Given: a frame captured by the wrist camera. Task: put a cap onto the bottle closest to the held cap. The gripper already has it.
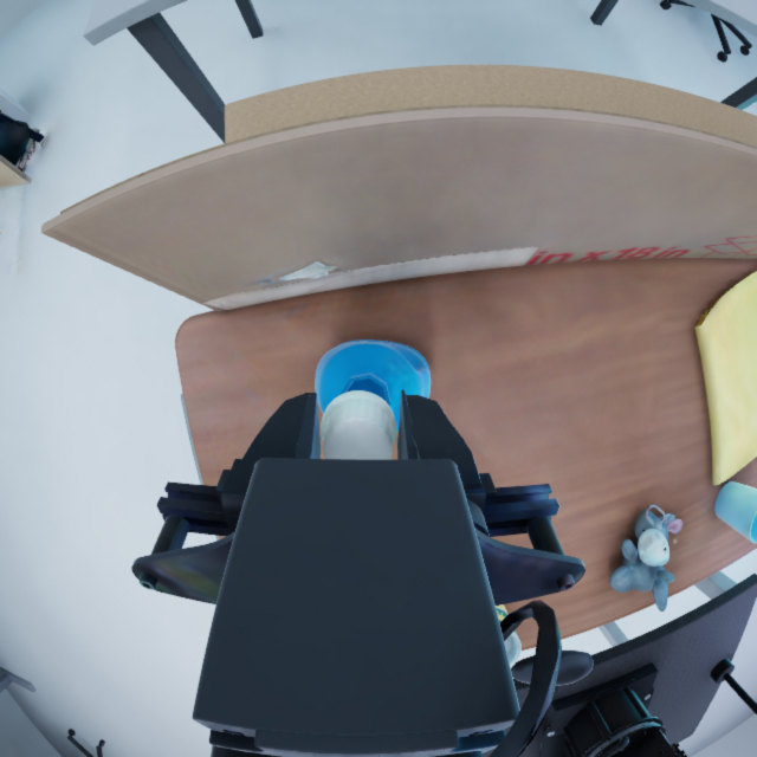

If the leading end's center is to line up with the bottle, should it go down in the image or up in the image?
up

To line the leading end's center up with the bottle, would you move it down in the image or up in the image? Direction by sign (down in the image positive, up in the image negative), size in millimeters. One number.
-6

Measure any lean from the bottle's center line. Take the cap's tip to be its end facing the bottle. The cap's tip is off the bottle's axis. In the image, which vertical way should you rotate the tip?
Down

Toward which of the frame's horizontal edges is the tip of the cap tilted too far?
Toward the top edge

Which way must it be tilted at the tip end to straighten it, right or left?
right

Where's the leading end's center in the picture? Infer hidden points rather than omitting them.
(358,425)

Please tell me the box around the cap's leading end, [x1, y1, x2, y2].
[322, 389, 395, 459]

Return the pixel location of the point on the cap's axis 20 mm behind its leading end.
(358,446)

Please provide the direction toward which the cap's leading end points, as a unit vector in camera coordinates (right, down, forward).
[-0.04, -0.20, 0.98]

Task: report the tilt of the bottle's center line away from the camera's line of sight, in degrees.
9 degrees

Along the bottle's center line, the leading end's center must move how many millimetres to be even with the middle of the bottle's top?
Hard to tell when looking along the axis: about 12 to 28 mm. A side view would help.

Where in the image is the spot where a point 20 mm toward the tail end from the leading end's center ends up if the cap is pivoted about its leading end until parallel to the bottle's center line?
(353,438)

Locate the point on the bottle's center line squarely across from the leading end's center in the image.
(361,408)

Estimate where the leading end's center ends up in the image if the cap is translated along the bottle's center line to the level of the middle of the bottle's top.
(362,415)
